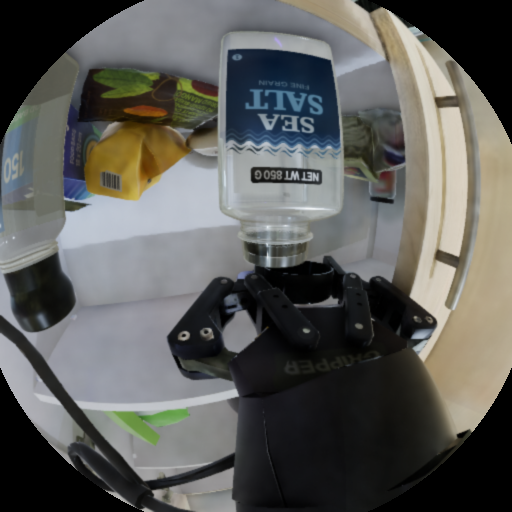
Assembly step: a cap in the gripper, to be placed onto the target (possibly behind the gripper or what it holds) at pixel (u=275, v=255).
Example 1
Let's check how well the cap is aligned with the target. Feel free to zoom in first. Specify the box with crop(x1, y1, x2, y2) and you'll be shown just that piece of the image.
crop(210, 170, 410, 370)
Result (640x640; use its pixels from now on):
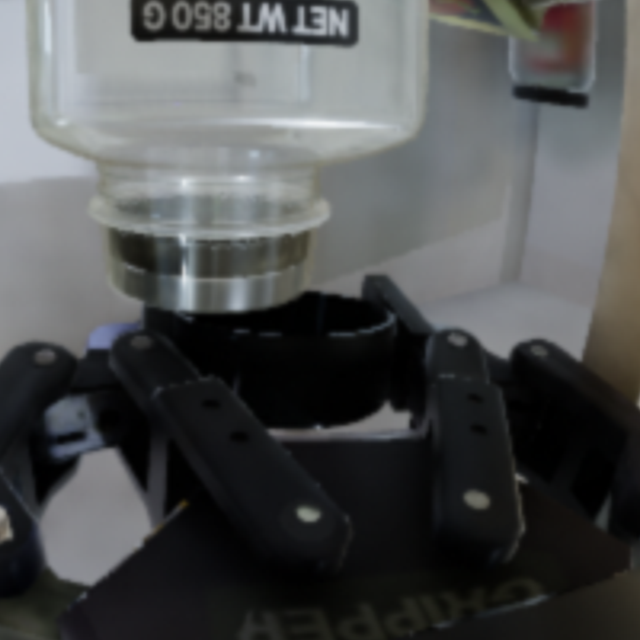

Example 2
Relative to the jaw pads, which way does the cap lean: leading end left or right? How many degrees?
0°

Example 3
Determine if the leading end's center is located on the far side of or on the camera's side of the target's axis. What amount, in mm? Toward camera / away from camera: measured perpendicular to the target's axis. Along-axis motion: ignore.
Can't tell exactly from this view: probably between 6 mm to the camera's side and 4 mm to the far side. I'd look again from closer, or from another side.

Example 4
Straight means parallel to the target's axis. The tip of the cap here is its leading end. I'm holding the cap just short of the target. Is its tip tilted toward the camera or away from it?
Away from the camera.

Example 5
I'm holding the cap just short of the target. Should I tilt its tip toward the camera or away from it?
Toward the camera.

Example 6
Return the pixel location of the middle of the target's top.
(208, 274)

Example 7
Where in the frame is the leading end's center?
(283, 308)

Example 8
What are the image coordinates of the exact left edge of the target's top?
(107, 271)

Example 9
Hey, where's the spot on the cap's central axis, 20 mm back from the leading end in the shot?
(278, 387)

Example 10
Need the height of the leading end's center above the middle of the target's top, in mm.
7 mm

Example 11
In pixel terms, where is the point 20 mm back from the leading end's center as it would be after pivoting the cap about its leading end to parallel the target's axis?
(277, 381)

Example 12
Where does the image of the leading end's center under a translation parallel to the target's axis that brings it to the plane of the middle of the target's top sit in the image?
(285, 279)

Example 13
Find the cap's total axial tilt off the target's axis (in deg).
10°
